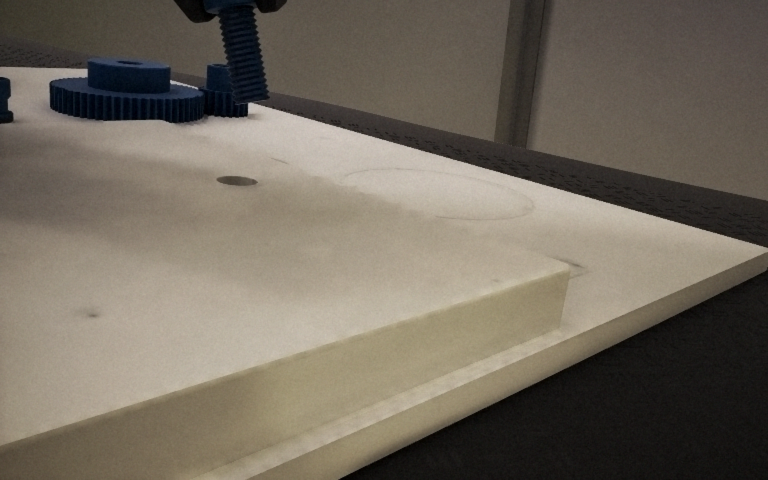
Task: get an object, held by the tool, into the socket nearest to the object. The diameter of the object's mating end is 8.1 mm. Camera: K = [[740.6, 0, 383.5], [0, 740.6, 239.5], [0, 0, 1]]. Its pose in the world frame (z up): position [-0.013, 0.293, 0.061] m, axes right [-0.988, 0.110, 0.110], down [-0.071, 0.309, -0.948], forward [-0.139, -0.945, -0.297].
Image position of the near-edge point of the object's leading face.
[251, 101]
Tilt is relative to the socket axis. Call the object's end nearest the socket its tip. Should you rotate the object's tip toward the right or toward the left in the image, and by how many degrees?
Toward the left, 14°
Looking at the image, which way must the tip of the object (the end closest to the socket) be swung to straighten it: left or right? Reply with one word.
left
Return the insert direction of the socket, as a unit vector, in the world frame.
[0.00, 0.00, -1.00]
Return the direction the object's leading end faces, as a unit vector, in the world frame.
[-0.24, 0.14, -0.96]
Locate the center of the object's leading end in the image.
[252, 102]
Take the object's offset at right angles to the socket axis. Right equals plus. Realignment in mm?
-2.4 mm
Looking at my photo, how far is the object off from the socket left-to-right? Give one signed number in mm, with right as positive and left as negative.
+2.4 mm
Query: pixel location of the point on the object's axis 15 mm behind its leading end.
[239, 32]
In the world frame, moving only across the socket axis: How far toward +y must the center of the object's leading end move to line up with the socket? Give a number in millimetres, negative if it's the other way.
+0.2
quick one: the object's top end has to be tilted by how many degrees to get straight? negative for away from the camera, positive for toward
+9°
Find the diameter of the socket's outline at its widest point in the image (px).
40 px
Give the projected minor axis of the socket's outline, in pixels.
9 px
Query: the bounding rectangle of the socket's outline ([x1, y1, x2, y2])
[216, 175, 257, 185]
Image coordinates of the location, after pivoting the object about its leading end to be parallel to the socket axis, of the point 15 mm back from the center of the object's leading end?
[256, 32]
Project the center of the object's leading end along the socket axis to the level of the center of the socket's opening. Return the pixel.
[247, 181]
